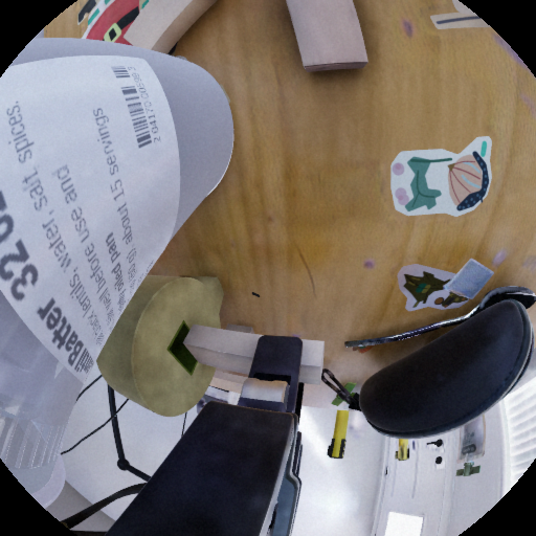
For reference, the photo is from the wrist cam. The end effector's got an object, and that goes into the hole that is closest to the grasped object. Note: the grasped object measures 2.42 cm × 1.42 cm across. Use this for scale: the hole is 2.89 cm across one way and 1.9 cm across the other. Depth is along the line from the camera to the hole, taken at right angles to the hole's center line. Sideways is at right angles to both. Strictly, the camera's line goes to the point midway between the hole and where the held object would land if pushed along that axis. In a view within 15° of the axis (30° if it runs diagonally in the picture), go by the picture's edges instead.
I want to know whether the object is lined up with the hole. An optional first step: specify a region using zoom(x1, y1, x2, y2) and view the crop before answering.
zoom(110, 230, 330, 450)
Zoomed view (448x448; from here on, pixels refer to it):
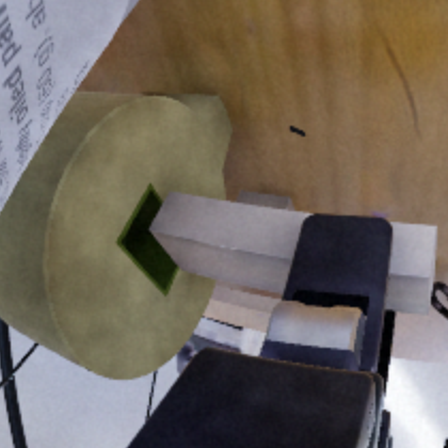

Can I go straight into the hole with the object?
No. Move the object 4.5 mm toward the bottom of the picture and 3.9 mm toward the viewer. Then slide it straight in.

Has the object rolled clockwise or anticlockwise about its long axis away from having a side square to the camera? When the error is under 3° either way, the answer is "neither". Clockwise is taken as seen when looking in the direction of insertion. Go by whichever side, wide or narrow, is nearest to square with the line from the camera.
clockwise
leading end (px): [175, 232]
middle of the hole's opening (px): [157, 243]
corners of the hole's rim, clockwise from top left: [151, 189], [188, 242], [165, 291], [120, 242]
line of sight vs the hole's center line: 55°
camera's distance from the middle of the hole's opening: 14.3 cm
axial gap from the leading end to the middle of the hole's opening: 3.0 mm
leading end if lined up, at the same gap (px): [165, 245]
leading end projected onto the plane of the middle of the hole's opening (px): [167, 230]
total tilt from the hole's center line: 1°
